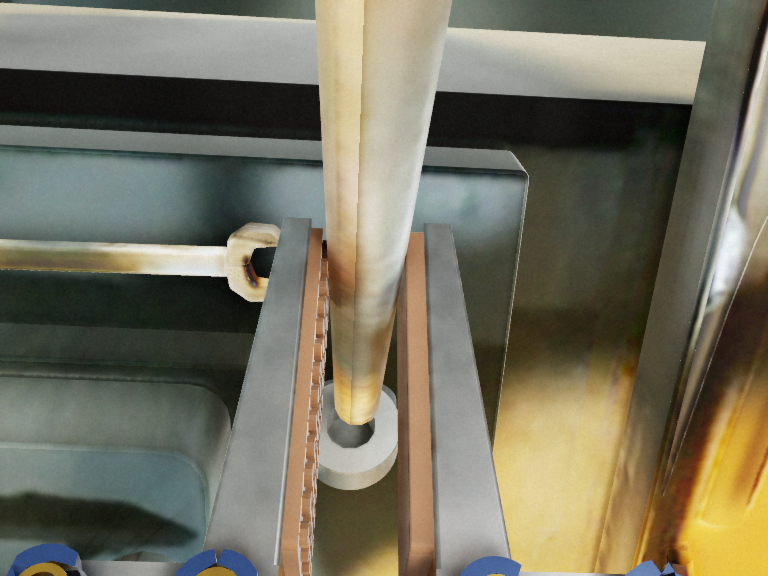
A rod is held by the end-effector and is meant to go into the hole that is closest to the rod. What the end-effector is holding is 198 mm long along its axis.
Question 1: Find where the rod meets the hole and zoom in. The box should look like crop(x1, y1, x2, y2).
crop(250, 290, 450, 490)
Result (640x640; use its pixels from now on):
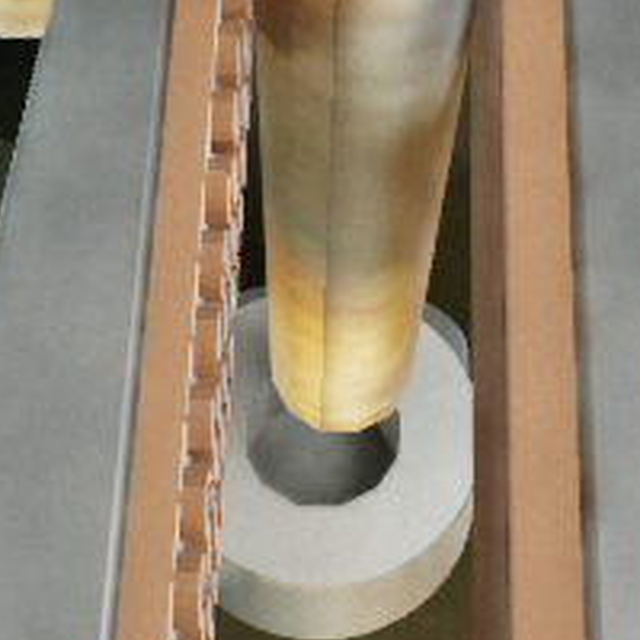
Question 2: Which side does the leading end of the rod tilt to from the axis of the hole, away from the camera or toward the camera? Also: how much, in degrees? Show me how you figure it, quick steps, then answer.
Leading end at [341, 363]
50 mm back along its center line: [352, 201]
If it were straight, that would be at [350, 85]
The difference has a component of 110.2 px toward the camera
At about 11.93 px/mm, that's 110.2 / 11.93 = 9.2 mm
Its tail end leans asin(9.2 / 50) = 11° that way, so its leading end points away from the camera
So: Away, 11°
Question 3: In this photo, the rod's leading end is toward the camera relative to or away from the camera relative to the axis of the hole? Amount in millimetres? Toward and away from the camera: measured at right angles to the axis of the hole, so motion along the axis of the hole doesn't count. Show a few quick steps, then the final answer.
Leading end at [341, 363], hole at [321, 431]
Gap along the axis ≈ 4.7 mm
Pushed straight in, it lands at [340, 384]
Its miss has a component of 47.5 px away from the camera
Scale that way ≈ 10.09 px/mm
Offset = 47.5 / 10.09 = 4.7 mm
So: Away, 4.7 mm
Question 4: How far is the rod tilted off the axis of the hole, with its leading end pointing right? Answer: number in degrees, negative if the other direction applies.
0
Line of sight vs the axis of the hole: 23°
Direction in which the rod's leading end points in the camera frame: [-0.05, 0.38, 0.93]
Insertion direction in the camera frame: [-0.04, 0.54, 0.84]
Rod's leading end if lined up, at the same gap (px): [322, 411]
